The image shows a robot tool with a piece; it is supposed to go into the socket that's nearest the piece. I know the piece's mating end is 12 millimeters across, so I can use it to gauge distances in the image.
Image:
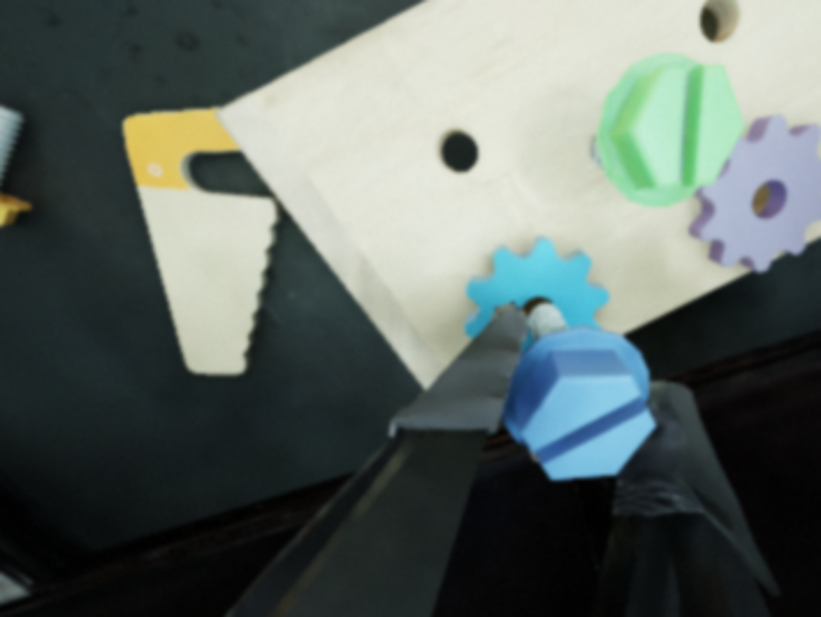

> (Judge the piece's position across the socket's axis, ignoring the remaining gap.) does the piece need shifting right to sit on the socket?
no
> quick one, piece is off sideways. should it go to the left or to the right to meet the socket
to the left
